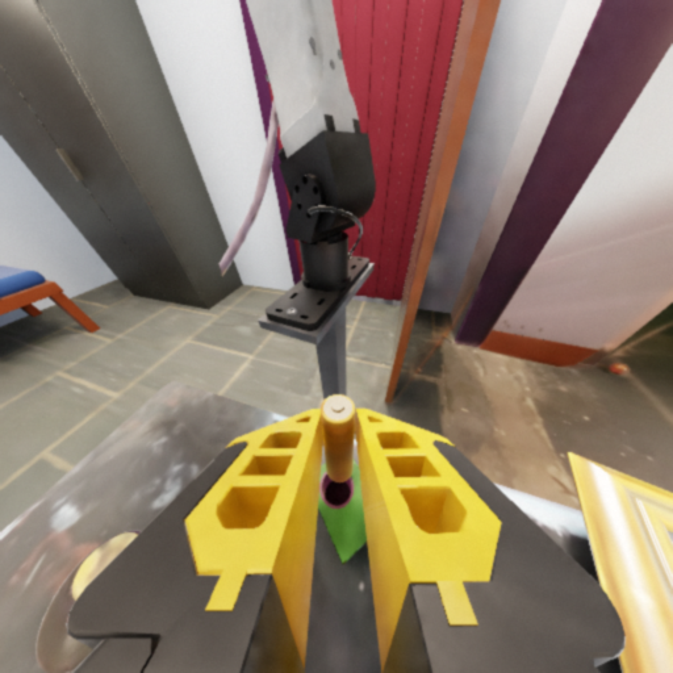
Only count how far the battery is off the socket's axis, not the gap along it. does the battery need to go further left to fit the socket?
yes
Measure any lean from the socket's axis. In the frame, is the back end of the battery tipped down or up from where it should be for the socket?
up
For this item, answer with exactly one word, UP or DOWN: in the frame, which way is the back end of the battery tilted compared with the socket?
UP
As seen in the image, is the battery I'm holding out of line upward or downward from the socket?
upward
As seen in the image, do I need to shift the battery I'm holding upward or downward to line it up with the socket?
downward
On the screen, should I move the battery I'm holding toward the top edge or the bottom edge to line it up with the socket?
bottom
